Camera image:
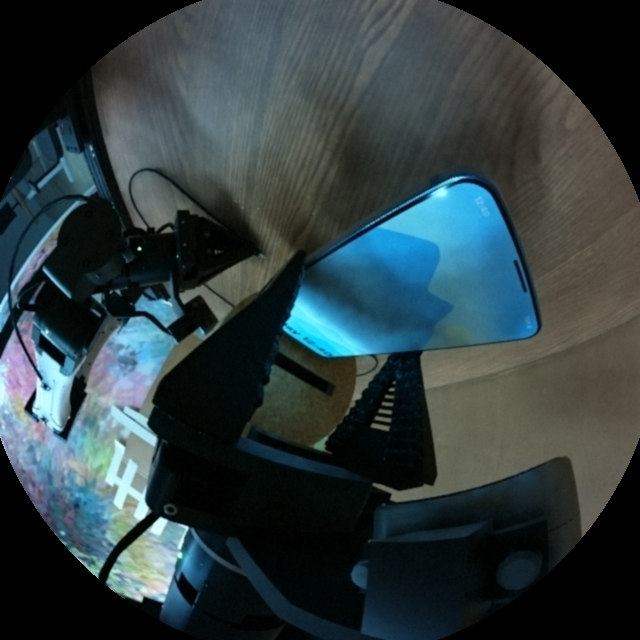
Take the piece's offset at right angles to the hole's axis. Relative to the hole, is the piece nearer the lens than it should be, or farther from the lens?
Nearer
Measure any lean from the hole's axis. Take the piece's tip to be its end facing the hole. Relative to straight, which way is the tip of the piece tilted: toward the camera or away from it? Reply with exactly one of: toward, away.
away
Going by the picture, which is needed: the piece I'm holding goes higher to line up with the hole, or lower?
lower
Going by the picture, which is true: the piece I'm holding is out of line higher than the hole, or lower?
higher
